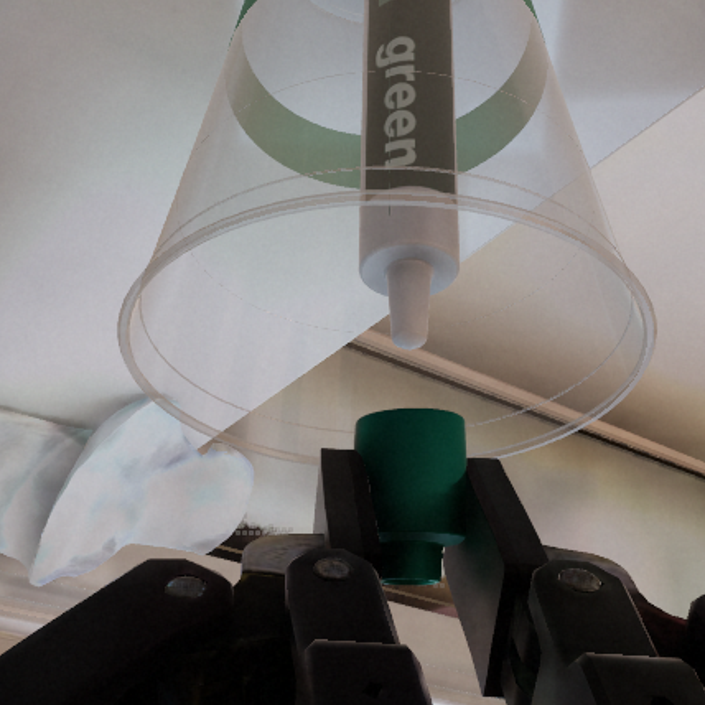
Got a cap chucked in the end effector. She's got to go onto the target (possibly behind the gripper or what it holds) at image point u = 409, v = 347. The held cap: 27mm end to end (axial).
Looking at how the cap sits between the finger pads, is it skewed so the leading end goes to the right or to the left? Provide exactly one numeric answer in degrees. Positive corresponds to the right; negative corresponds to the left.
0

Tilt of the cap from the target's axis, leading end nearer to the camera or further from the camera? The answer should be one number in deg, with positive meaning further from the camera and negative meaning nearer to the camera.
-11

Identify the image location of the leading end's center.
(409,419)

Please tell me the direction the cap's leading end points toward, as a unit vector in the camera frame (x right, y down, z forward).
[0.04, -0.97, 0.24]

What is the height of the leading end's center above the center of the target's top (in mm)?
13.0 mm

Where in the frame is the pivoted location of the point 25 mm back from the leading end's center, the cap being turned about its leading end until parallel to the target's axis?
(409,561)

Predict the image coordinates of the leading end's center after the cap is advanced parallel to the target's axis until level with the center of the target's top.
(409,352)
